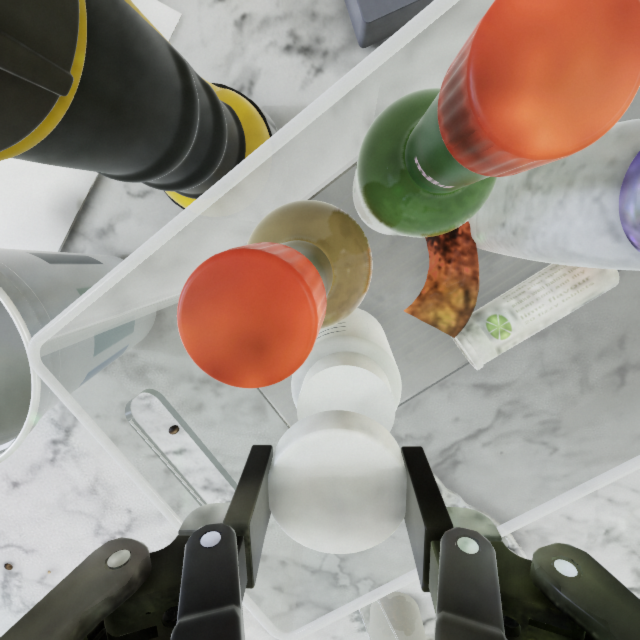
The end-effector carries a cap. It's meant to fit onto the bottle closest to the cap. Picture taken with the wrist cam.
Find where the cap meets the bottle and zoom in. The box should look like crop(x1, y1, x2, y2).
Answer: crop(270, 330, 500, 560)
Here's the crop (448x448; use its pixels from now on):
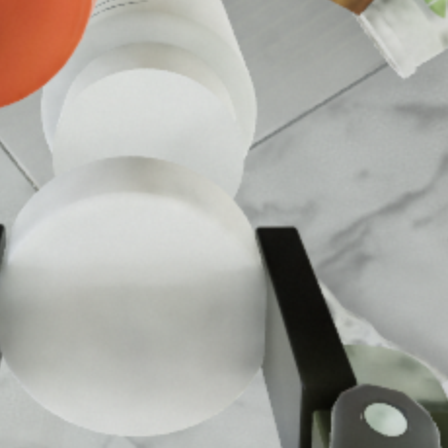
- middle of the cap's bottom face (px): [131, 271]
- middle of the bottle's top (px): [147, 159]
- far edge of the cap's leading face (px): [128, 381]
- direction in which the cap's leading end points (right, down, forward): [0.04, -0.22, 0.97]
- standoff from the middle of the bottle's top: 24.4 mm
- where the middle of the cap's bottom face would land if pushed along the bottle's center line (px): [134, 202]
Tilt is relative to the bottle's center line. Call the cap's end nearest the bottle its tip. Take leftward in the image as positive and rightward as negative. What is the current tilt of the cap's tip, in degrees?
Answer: 2°
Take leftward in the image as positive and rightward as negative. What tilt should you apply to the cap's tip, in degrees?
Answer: -2°
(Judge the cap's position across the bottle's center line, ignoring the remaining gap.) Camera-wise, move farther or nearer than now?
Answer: Nearer
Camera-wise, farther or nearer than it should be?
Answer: Farther
